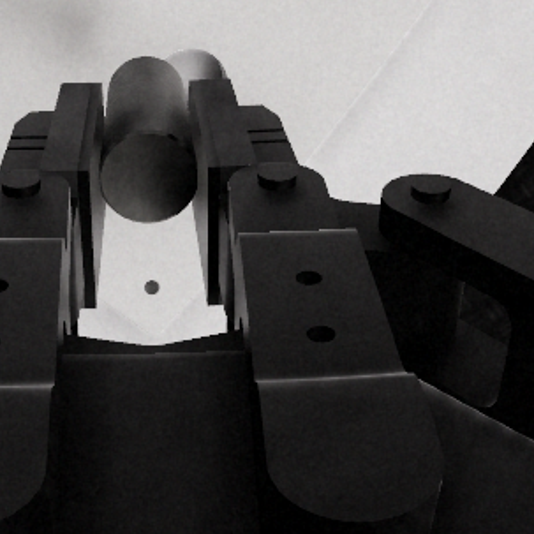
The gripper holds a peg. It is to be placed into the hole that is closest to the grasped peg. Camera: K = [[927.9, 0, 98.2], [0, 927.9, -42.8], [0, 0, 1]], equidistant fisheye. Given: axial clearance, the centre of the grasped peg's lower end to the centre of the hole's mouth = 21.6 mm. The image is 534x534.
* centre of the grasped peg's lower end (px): [146, 92]
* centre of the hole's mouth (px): [190, 85]
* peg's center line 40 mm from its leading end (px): [147, 158]
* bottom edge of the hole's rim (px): [190, 121]
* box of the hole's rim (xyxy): [154, 48, 227, 121]
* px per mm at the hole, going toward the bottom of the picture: 4.3
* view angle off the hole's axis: 11°
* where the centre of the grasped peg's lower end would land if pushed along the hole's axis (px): [142, 76]
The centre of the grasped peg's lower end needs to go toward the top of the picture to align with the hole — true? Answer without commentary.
no
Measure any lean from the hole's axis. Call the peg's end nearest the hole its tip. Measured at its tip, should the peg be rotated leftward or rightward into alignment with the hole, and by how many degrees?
Leftward, 2°
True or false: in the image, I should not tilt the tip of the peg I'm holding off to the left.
False
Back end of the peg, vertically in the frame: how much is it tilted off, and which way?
6°, down
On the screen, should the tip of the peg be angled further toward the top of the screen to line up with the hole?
No
